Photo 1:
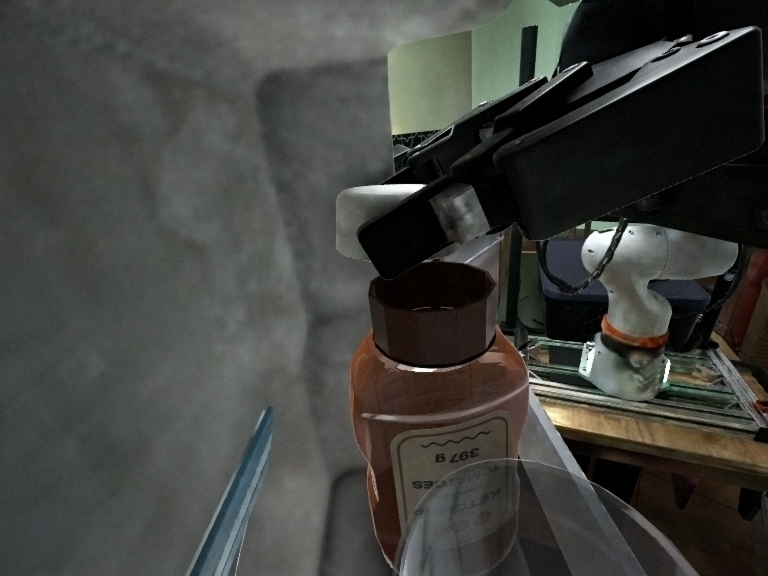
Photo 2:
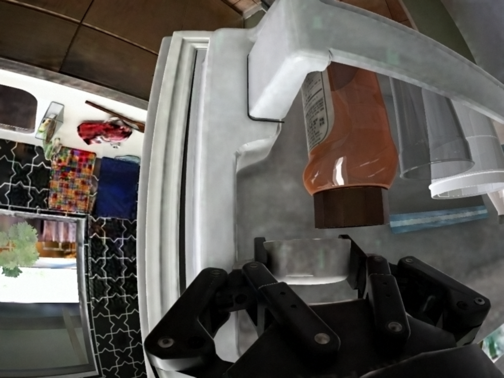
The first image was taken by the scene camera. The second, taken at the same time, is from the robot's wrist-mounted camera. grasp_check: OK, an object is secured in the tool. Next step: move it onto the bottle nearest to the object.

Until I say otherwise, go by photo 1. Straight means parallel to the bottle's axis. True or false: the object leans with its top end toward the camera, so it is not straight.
False
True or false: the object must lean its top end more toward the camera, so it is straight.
True
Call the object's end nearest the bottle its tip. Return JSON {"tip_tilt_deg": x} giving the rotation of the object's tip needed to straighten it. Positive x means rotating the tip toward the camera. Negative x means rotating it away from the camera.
{"tip_tilt_deg": -2.7}
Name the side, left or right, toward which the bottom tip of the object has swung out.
left
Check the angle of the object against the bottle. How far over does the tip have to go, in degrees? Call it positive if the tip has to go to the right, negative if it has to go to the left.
+5.0°
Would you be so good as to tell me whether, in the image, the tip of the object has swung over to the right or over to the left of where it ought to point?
It has swung 5.0° over to the left.
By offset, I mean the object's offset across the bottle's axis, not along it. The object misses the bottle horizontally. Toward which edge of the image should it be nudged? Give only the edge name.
right
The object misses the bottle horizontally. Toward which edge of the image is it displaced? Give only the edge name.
left
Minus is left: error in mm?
-11.8 mm
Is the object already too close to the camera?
No
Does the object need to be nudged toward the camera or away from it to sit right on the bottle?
Toward it
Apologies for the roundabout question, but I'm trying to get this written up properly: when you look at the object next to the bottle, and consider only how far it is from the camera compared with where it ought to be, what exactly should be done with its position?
Move it closer to the camera
